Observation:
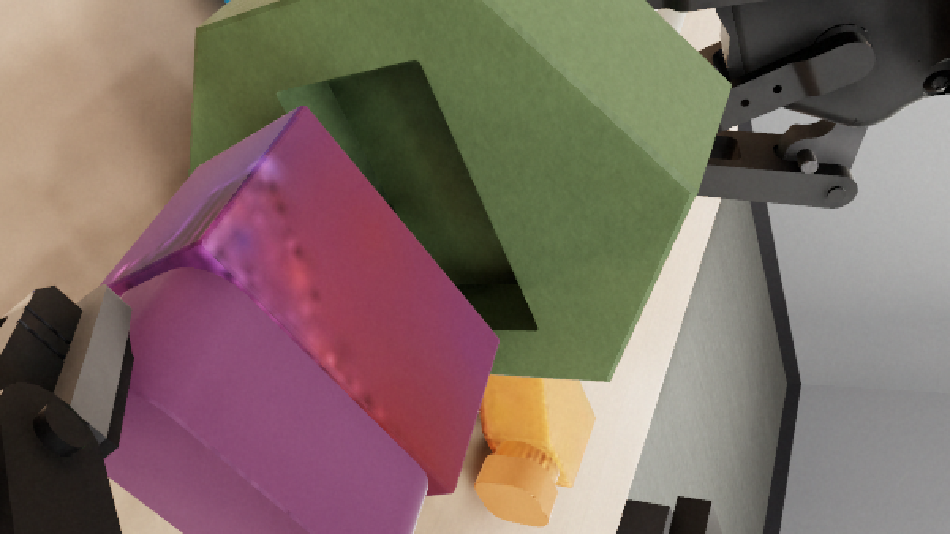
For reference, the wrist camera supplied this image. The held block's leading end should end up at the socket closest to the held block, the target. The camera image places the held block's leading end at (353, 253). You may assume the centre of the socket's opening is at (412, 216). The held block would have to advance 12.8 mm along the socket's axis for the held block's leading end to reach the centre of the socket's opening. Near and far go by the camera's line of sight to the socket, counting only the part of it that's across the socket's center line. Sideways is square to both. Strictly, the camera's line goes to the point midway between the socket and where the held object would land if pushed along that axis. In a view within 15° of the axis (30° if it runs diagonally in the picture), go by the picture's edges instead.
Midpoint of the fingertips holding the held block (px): (215, 474)
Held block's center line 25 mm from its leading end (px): (304, 348)
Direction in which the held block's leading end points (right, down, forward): [0.31, -0.68, 0.67]
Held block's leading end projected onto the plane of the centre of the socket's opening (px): (381, 213)
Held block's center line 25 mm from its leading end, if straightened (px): (287, 345)
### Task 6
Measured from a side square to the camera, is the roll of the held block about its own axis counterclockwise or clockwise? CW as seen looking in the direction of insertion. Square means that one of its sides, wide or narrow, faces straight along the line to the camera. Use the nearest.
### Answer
Clockwise
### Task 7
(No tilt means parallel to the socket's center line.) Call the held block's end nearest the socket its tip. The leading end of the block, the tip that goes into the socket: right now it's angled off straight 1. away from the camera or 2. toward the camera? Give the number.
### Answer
1
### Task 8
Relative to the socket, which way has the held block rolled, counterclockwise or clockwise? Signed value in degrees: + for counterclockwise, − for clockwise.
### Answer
12
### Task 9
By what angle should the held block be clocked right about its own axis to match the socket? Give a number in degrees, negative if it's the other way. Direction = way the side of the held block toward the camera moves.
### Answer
12
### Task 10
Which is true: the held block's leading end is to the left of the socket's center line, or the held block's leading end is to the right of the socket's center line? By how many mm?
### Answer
5.6 mm left
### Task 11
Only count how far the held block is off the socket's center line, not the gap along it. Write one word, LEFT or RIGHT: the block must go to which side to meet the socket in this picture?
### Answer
RIGHT
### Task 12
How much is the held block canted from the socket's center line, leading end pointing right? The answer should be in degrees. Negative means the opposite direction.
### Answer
-6
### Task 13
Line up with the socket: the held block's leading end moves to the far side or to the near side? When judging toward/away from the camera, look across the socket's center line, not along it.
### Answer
Near side
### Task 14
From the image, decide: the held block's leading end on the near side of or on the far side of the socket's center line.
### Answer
Far side
